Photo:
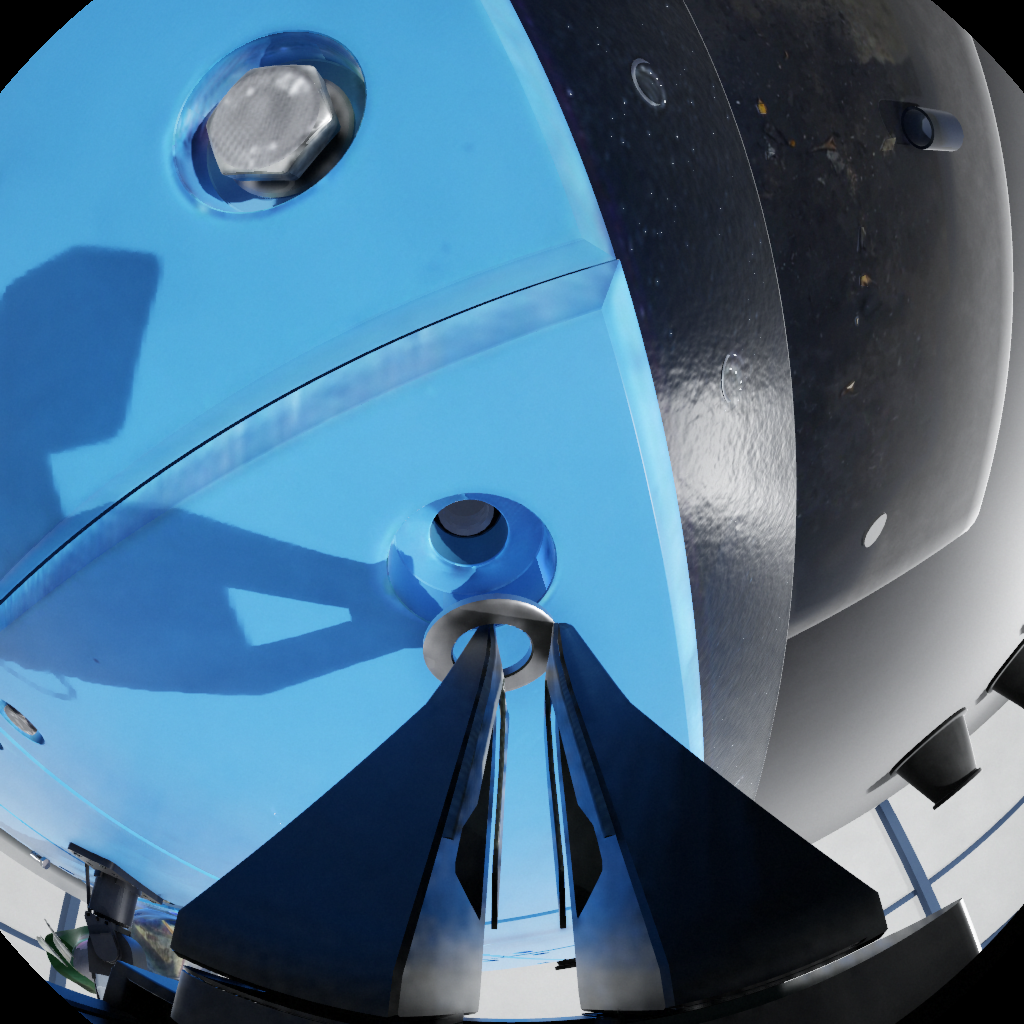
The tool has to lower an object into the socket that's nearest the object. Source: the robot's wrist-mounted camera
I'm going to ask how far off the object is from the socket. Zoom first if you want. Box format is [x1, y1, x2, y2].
[300, 380, 680, 760]
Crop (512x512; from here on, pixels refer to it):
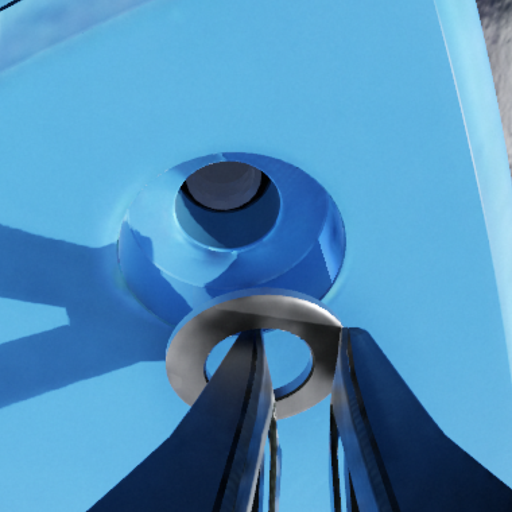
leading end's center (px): (257, 356)
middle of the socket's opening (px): (232, 255)
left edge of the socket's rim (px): (119, 266)
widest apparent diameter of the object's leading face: 183 px
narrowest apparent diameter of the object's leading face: 127 px
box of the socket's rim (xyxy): [117, 154, 345, 337]
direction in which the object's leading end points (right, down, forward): [-0.13, -0.48, 0.87]
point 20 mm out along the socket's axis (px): (240, 334)
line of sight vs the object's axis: 46 degrees
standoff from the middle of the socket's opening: 16 mm
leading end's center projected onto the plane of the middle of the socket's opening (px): (249, 293)
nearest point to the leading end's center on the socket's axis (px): (238, 317)
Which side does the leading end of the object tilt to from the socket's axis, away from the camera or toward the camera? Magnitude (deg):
away, 1 degree
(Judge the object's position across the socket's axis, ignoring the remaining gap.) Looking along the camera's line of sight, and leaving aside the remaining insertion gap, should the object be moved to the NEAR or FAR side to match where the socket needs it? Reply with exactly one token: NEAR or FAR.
NEAR
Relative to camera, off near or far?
Far
